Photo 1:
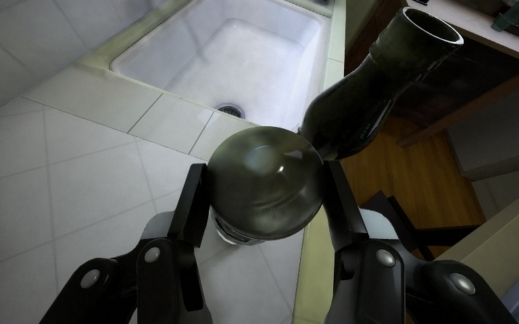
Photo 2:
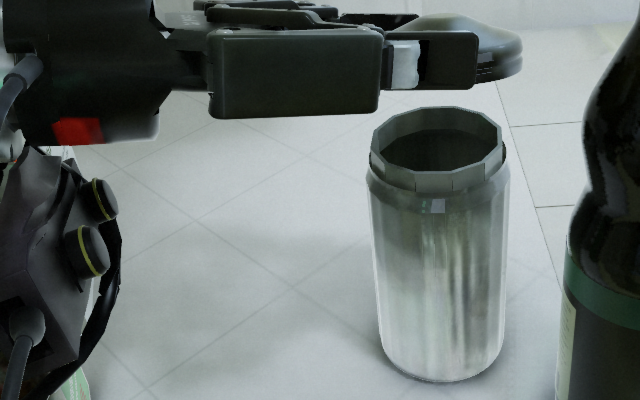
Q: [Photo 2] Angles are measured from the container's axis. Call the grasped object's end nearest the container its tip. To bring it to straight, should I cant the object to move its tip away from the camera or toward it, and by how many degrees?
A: Tip away from the camera, 15°
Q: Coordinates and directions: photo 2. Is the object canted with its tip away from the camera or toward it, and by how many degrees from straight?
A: Tip toward the camera, 15°
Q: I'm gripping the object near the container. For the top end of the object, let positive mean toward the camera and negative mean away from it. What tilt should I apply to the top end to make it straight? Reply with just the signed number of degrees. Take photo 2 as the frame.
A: 15
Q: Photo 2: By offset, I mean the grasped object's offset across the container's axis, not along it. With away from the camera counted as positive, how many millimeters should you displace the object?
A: 1.3 mm
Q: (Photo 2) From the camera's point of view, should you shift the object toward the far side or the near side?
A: The far side
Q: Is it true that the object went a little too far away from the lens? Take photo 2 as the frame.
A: No
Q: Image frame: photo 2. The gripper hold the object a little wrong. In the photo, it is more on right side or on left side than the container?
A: Right side
